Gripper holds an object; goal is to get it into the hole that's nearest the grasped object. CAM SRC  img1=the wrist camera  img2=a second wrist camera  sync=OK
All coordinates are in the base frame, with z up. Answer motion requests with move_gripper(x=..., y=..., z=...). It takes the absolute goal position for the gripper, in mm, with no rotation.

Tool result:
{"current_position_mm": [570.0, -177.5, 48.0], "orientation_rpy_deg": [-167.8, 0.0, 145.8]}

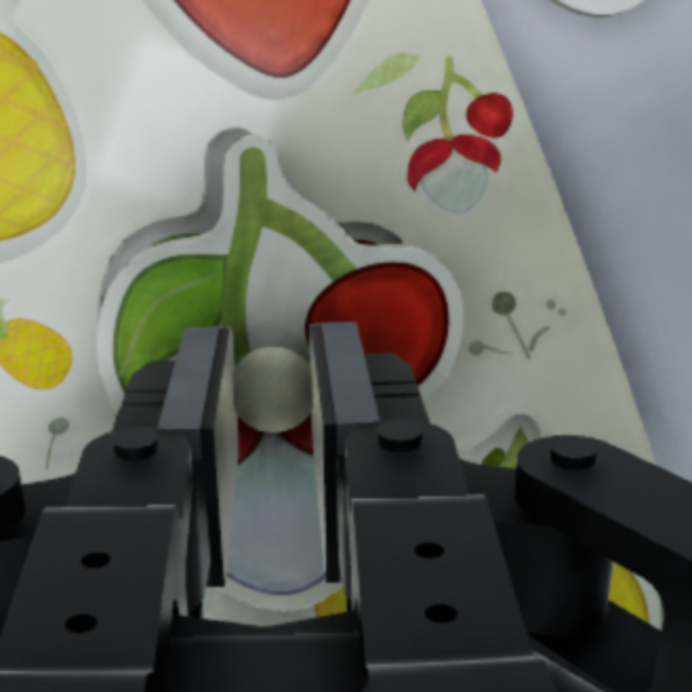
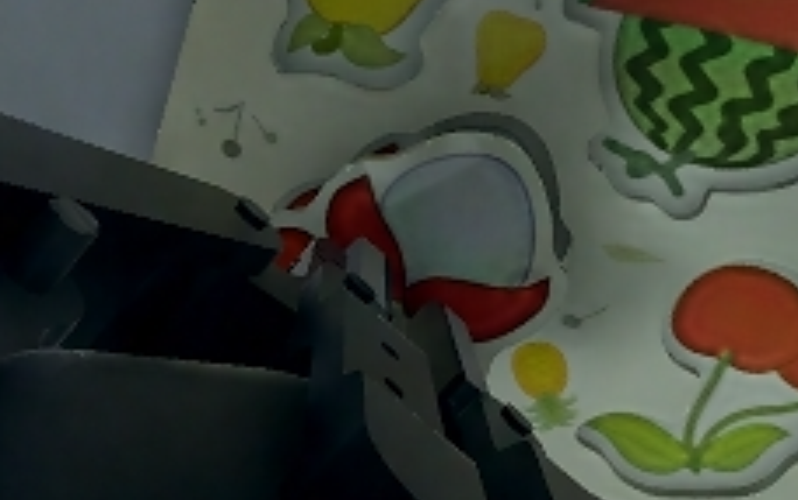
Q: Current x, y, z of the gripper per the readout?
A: [570.0, -177.5, 48.0]
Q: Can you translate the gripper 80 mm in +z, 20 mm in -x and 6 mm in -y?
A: move_gripper(x=550.0, y=-183.5, z=128.0)
